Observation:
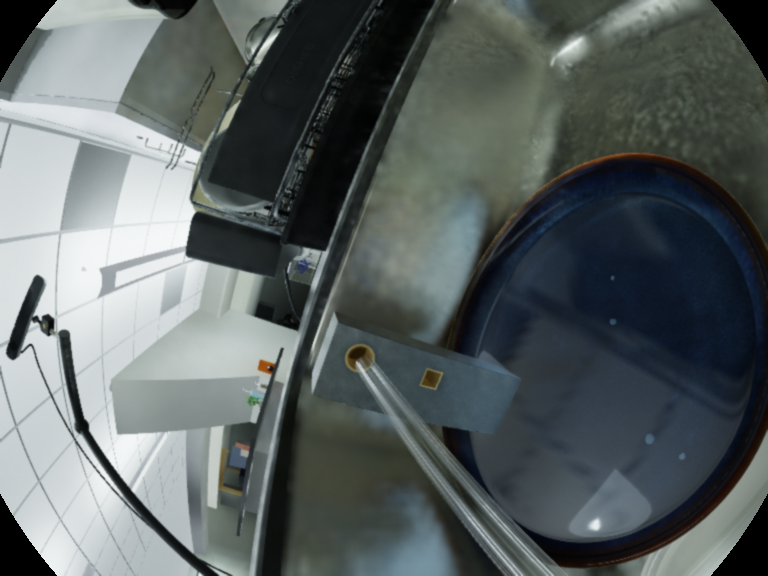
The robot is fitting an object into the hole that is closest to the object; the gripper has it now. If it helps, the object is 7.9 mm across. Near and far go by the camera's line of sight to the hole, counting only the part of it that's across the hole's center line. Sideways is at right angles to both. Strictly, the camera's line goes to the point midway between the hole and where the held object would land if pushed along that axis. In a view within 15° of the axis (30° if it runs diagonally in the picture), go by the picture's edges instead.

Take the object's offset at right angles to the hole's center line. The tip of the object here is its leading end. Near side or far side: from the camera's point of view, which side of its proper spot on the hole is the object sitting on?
Near side

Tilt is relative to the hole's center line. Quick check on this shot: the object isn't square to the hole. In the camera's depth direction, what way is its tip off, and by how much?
Toward the camera, 7°

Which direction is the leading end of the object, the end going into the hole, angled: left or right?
left

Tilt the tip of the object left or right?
Right
